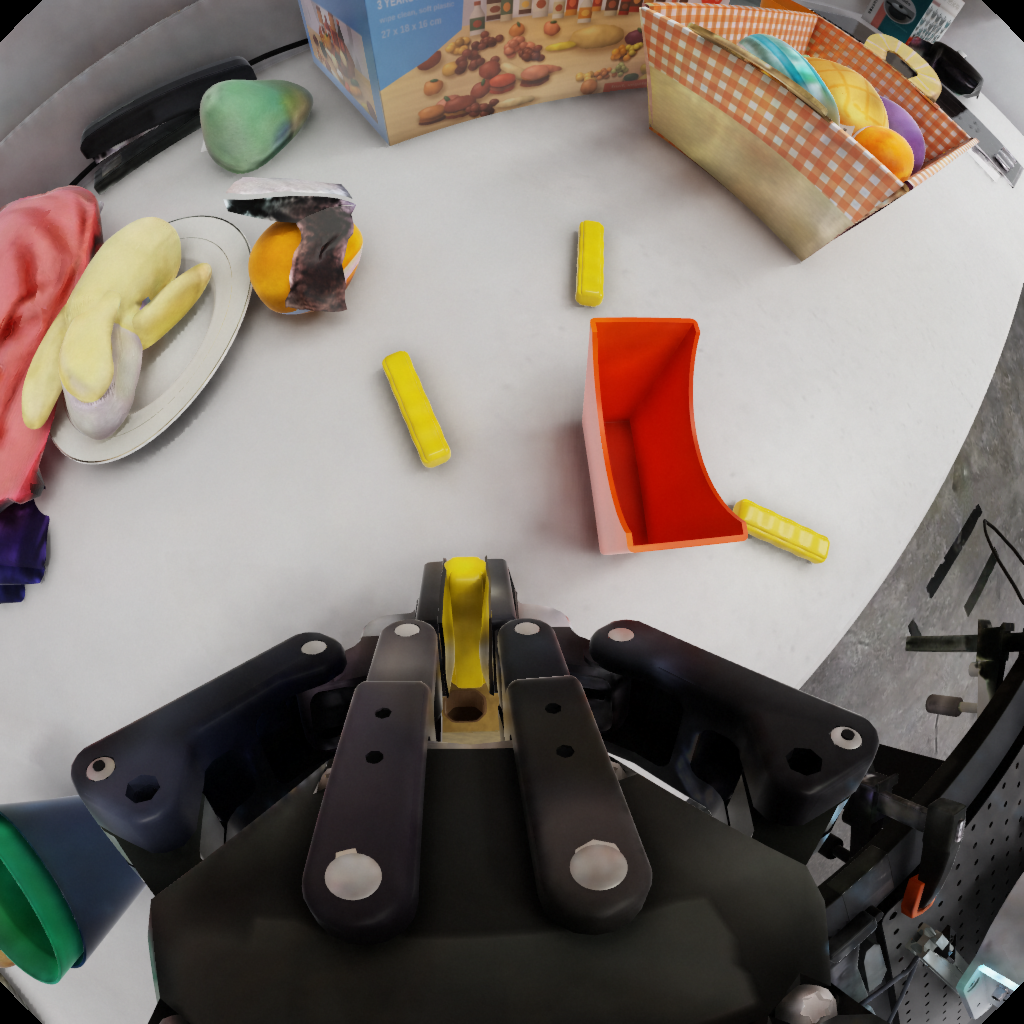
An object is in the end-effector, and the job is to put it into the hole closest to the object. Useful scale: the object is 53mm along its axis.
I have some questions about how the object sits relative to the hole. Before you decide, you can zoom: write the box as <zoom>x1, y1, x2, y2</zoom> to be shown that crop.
<zoom>330, 570, 540, 780</zoom>
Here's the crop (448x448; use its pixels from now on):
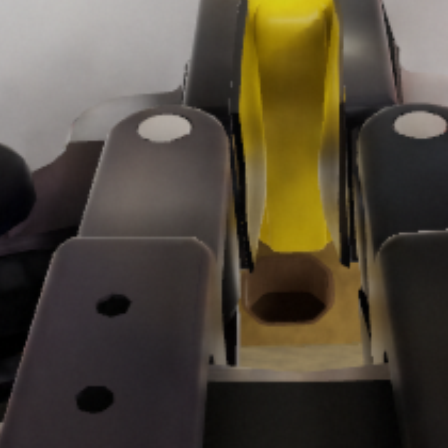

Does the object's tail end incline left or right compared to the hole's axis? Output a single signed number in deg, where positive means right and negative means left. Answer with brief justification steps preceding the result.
Leading end at (297, 232)
50 mm back along its center line: (288, 6)
If it were straight, that would be at (297, 52)
The difference has a component of 8.3 px left
At about 7.84 px/mm, that's 8.3 / 7.84 = 1.1 mm
Its tail end leans asin(1.1 / 50) = 1° that way, so its leading end points right
So: -1

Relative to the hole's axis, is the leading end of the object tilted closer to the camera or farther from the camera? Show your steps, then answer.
If it were straight, the object would be seen about 27° from end-on
It's seen about 36° from end-on
Its tail end leans 36 - 27 = 9° farther from the camera, so its leading end points closer to the camera
So: Closer

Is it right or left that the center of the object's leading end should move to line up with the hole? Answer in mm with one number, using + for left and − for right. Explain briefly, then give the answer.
Leading end at (297, 232), hole at (287, 289)
Gap along the axis ≈ 3.1 mm
Pushed straight in, it lands at (297, 240)
Its miss has a component of 11.0 px right
Scale that way ≈ 6.09 px/mm
Offset = 11.0 / 6.09 = 1.8 mm
So: 1.8

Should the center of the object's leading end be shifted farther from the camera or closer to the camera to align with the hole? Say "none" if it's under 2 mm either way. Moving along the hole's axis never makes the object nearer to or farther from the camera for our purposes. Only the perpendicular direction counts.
Closer

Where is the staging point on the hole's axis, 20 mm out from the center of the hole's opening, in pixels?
(285, 236)

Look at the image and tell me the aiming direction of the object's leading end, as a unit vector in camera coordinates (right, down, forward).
[-0.04, 0.83, 0.56]

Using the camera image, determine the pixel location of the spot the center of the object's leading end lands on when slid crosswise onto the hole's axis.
(287, 282)
